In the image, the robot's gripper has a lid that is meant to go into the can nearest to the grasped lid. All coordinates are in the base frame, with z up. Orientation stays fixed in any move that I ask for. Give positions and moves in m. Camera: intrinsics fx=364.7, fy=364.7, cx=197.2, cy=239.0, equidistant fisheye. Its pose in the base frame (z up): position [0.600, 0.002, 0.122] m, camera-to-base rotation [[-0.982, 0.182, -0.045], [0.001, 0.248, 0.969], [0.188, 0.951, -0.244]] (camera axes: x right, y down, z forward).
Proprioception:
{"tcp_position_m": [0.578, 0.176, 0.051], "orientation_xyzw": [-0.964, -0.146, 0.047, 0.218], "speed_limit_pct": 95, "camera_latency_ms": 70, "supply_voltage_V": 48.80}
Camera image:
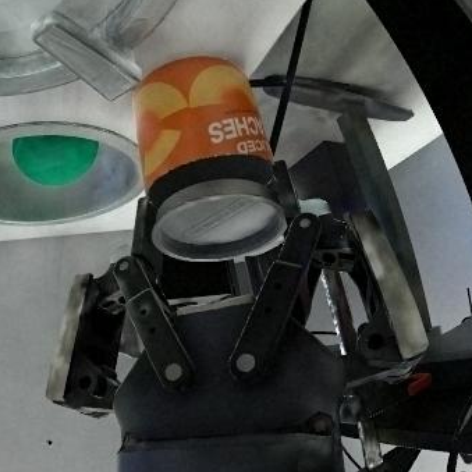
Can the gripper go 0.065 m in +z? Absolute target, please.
[0.578, 0.176, 0.116]
